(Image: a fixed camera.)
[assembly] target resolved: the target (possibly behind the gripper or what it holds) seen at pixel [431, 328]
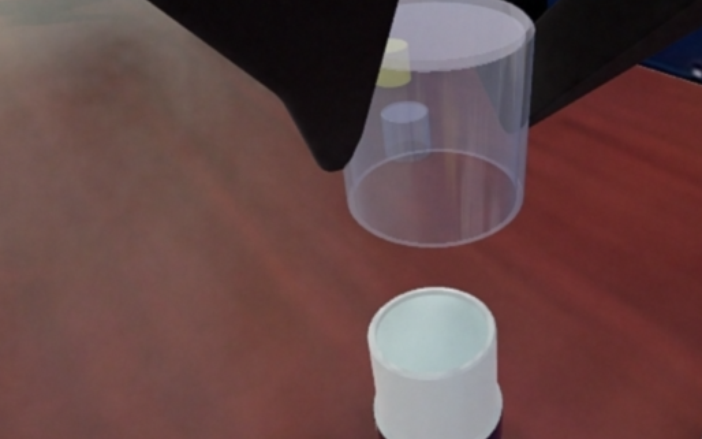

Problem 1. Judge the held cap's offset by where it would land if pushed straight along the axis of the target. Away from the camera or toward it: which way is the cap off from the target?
toward
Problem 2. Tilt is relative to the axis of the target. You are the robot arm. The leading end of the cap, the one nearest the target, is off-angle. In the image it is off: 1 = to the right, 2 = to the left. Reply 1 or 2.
2
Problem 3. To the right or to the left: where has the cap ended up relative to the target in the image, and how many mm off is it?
To the right, 2.1 mm
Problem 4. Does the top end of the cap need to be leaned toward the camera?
No
